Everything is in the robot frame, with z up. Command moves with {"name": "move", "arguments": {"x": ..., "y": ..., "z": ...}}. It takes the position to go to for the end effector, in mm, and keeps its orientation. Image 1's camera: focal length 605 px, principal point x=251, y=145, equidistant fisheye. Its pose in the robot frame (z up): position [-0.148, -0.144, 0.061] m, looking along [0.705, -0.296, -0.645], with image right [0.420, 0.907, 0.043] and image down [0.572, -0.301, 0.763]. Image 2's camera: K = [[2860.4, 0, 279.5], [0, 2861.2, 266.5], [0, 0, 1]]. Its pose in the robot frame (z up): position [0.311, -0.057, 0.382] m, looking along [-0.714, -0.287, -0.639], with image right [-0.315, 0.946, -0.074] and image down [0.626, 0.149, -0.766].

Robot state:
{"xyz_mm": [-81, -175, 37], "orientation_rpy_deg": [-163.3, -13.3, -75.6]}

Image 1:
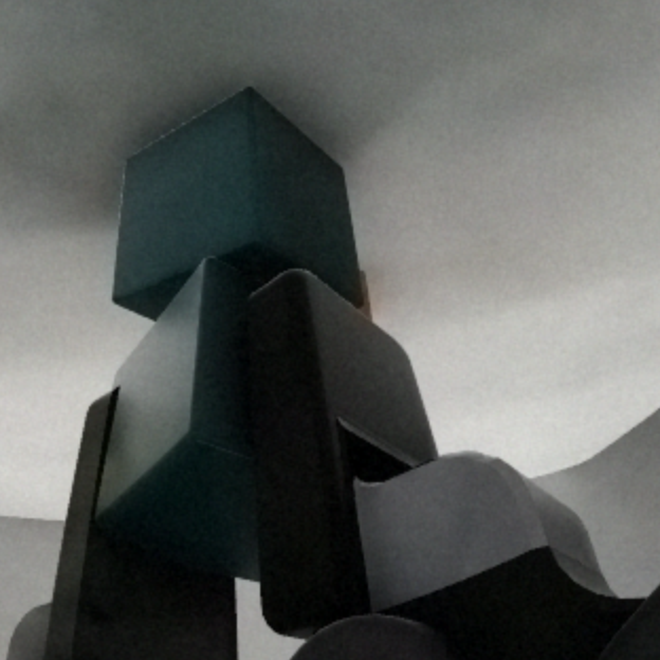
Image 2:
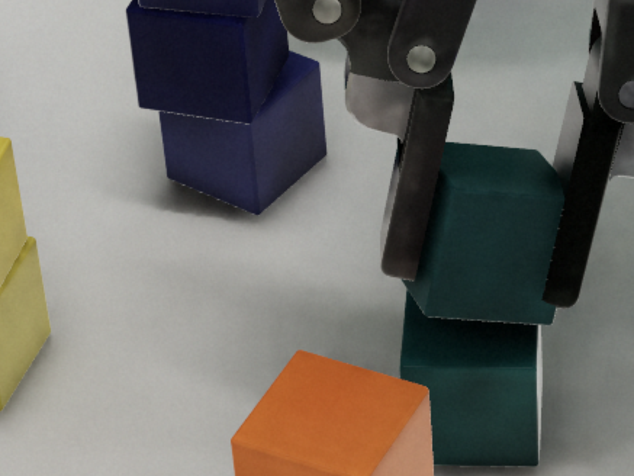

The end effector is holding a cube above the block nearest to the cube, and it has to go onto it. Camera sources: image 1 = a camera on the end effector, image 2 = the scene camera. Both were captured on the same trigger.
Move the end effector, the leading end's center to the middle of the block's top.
{"name": "move", "arguments": {"x": -81, "y": -175, "z": 30}}
